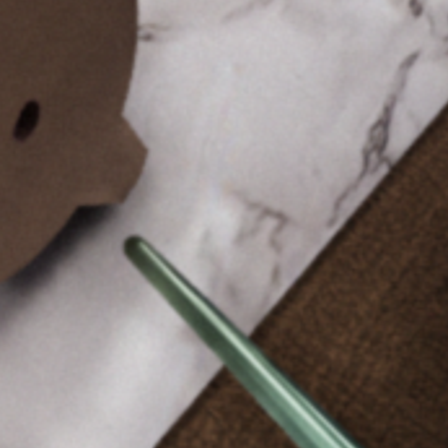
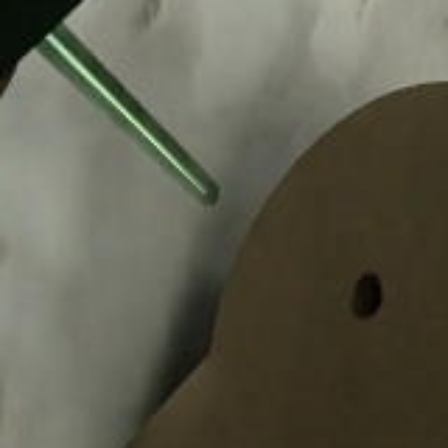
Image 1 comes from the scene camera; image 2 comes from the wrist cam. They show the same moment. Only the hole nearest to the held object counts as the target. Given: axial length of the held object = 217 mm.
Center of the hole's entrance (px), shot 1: [27, 121]
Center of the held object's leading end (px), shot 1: [127, 239]
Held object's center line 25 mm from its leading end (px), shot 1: [277, 390]
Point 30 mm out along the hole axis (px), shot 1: [258, 249]
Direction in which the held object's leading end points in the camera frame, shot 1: [-0.70, -0.70, 0.13]
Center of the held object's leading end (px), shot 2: [215, 200]
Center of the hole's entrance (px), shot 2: [366, 296]
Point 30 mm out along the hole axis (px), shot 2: [124, 160]
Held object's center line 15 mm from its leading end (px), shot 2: [106, 98]
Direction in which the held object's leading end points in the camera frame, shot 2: [0.71, 0.68, 0.18]
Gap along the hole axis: 15.2 mm
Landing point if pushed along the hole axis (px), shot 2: [329, 265]
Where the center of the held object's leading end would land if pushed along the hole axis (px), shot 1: [19, 178]

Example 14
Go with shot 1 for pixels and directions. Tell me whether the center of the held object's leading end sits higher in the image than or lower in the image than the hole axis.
Lower

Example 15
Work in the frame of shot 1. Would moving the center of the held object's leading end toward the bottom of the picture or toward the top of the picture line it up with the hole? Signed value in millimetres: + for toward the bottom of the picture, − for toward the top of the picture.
-6.2

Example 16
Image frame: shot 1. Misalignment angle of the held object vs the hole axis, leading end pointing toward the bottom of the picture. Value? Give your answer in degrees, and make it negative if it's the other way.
-14.7

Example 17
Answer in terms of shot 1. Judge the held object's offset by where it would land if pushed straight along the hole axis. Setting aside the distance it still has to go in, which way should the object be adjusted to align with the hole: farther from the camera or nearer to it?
Nearer

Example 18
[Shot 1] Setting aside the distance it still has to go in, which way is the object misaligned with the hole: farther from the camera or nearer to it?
Farther

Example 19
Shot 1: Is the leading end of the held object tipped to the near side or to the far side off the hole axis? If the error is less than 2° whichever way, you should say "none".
Far side

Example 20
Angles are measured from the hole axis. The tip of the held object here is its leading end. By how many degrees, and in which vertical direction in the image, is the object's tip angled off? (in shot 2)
12.7° down

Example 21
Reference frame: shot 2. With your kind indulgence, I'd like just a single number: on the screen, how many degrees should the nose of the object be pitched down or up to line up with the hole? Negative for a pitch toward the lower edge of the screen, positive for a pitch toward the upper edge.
+12.7°
